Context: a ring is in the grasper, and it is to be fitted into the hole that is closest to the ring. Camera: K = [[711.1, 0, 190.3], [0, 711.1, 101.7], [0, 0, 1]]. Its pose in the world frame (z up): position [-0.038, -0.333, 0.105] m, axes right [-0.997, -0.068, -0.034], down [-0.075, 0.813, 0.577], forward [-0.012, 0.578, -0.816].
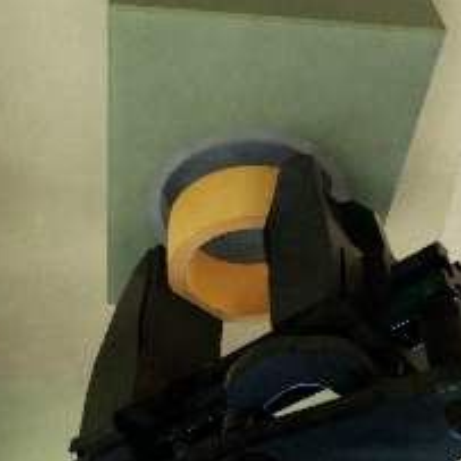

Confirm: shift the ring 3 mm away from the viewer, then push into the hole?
No. That move goes the wrong way. Tilt the ring's tail end 4° toward the viewer, pivoting on its leading end. Move the ring 3 mm toward the viewer. Then guide it straight in.
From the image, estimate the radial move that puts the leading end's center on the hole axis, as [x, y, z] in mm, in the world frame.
[0.7, -2.5, 0.0]
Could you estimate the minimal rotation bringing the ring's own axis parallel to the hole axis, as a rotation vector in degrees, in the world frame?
[3, 2, 0]
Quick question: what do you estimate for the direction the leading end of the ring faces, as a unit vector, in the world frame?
[0.03, -0.06, -1.00]
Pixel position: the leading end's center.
(249, 223)
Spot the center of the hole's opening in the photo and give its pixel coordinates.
(247, 209)
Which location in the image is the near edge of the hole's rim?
(244, 139)
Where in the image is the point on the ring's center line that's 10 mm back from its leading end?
(252, 255)
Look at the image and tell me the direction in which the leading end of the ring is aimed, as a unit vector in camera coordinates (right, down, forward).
[0.01, -0.63, 0.78]
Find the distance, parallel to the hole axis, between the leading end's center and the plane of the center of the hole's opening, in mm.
3 mm
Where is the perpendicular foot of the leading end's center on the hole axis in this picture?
(248, 216)
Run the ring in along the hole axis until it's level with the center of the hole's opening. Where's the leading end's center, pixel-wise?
(249, 216)
